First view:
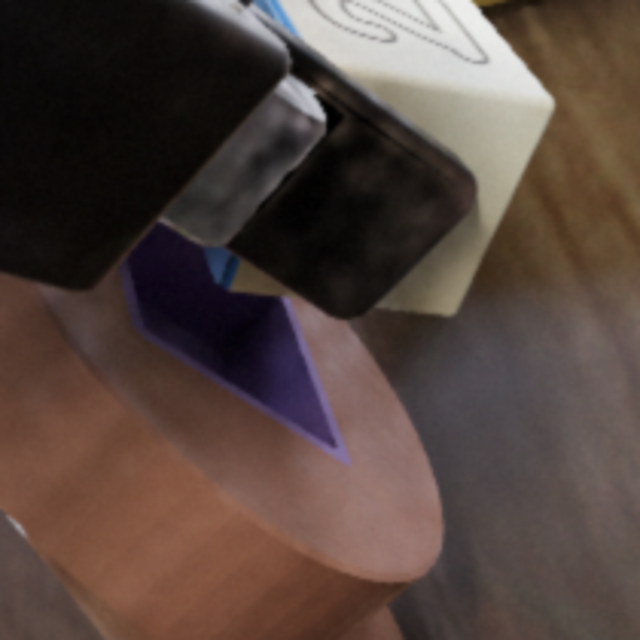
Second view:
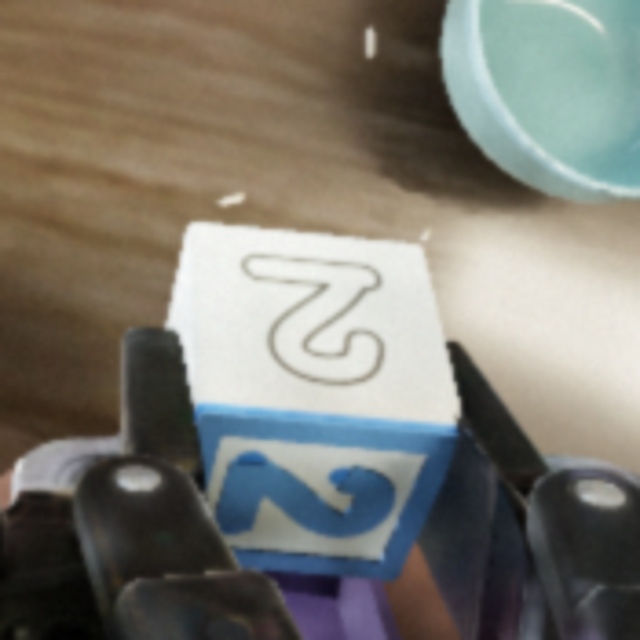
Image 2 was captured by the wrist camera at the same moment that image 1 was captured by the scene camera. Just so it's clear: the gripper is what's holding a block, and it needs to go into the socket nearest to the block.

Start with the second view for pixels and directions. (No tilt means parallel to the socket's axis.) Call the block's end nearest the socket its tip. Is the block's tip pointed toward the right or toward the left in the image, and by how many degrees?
Toward the left, 4°

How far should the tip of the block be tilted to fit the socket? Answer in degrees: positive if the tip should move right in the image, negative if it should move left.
+4°

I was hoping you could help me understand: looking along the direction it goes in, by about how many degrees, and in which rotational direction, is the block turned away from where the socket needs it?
4° counterclockwise

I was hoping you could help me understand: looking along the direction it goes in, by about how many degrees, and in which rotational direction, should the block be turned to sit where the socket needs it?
4° clockwise

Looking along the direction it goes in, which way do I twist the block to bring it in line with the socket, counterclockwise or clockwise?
Twist it 4° clockwise.

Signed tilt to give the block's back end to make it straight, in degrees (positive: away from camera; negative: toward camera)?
+25°

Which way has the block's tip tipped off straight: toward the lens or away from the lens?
Away from the lens, by 25°.
